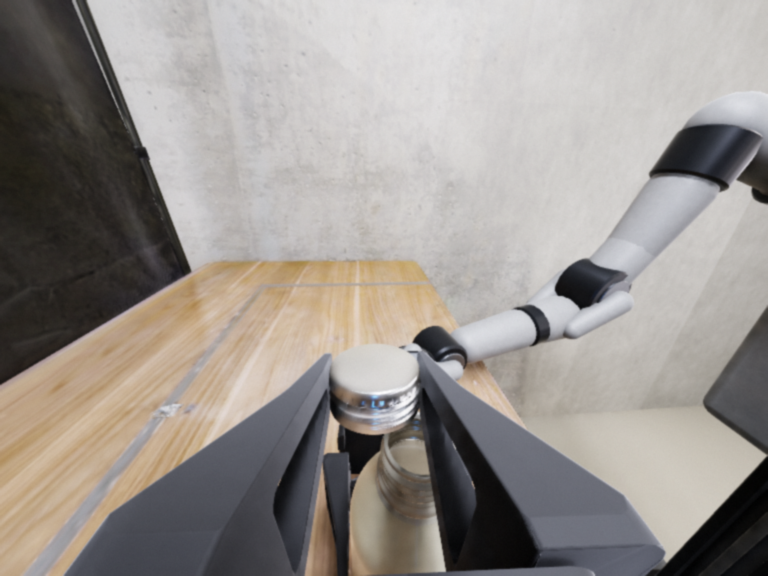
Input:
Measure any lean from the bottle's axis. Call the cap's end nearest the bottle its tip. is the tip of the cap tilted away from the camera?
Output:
no
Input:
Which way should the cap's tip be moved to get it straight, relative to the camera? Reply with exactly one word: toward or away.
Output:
away
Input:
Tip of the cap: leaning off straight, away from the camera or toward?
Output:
Toward
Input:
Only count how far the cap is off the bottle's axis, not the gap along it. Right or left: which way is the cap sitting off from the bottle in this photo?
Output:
left
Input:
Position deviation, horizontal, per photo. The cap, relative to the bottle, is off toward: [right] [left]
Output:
Left
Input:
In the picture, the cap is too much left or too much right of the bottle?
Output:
Too much left
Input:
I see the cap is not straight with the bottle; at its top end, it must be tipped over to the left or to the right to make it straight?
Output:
It must be tipped to the right.
